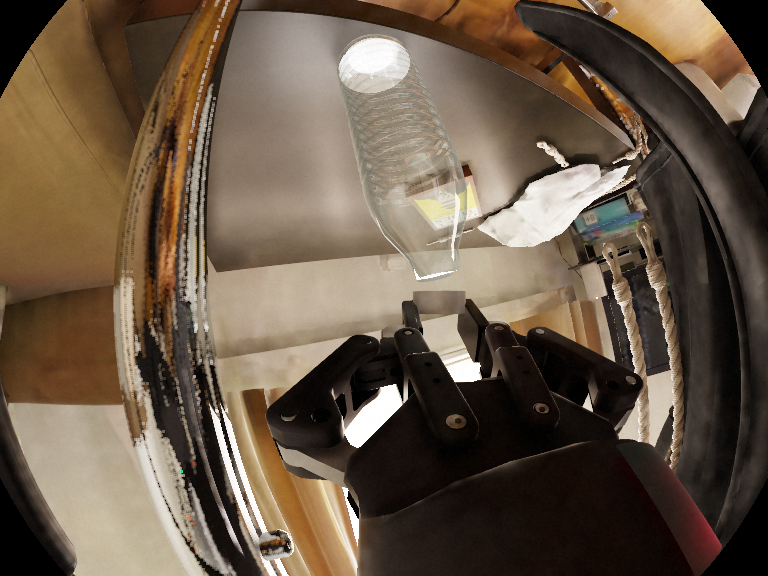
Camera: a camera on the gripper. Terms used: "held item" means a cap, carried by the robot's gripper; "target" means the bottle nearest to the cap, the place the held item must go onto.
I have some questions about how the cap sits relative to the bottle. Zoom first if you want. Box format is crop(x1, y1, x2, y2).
crop(400, 240, 500, 340)
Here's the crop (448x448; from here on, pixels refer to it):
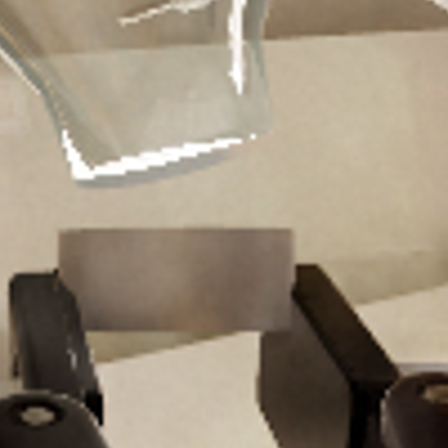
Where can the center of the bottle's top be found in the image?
[175, 159]
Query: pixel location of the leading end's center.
[175, 230]
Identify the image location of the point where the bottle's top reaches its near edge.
[171, 139]
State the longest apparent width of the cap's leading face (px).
236
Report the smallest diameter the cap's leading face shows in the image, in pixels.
8
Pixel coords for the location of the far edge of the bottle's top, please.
[179, 176]
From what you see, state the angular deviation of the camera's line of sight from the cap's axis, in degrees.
88
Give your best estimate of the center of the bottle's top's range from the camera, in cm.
16.0 cm
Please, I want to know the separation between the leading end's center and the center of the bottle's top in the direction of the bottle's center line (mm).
7.5
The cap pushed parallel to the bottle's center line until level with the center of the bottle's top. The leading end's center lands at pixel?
[160, 173]
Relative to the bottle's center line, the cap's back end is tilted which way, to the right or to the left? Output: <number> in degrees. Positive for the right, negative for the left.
-14
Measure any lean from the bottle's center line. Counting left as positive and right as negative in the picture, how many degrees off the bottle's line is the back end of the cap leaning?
14°
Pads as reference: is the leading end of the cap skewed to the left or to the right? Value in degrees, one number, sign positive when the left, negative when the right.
-1
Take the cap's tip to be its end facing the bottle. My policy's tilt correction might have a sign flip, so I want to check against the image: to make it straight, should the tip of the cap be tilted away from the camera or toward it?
The tip should be tilted away from the camera.
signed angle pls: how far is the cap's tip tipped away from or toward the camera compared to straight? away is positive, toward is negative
-5°
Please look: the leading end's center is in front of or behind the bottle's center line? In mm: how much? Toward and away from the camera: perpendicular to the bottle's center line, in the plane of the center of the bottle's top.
Unclear from this view: probably between 4.0 mm in front and 9.0 mm behind. I'd look again from closer, or from another side.
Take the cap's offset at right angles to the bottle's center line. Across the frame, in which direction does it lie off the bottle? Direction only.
left
